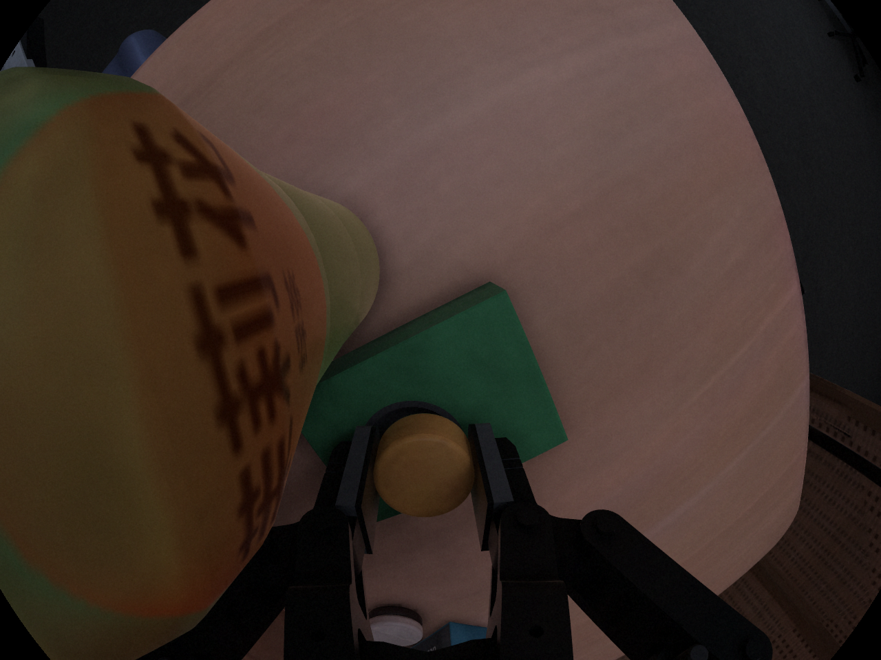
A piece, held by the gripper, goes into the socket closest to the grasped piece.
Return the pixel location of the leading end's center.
(424, 453)
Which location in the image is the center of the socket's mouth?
(413, 447)
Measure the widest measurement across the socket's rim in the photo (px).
92
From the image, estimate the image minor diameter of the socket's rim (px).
76
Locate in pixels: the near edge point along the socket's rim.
(413, 407)
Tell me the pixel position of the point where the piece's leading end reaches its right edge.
(470, 453)
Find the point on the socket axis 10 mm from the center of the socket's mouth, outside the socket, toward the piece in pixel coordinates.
(412, 462)
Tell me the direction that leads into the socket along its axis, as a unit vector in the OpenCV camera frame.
[-0.05, -0.24, 0.97]
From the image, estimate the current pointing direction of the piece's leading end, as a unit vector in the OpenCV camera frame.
[-0.04, -0.16, 0.99]
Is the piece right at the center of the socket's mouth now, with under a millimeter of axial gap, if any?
No
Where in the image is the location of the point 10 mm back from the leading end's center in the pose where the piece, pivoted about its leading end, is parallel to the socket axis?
(424, 471)
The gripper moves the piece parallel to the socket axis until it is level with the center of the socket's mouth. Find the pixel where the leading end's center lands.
(423, 430)
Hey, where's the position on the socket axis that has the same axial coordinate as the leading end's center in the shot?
(412, 472)
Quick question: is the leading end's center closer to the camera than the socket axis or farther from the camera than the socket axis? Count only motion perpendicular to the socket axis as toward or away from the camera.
Closer
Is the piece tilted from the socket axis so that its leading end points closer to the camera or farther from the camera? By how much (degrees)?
4.7° farther
